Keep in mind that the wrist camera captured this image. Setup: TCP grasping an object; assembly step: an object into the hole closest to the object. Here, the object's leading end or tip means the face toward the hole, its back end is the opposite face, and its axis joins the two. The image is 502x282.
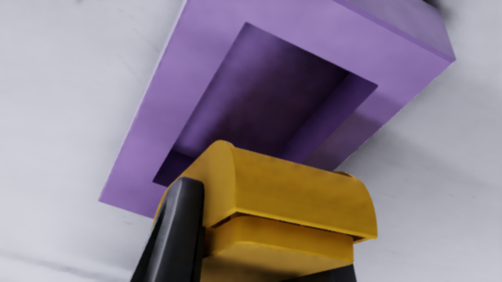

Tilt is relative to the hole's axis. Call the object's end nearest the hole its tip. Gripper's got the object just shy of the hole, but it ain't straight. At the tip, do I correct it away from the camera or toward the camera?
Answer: Away
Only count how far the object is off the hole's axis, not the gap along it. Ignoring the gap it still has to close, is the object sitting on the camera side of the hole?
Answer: No
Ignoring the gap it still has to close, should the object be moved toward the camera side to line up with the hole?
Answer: Yes
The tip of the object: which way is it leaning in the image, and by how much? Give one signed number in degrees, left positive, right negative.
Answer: 2.7°
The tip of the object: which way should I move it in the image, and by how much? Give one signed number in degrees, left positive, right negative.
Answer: -2.7°
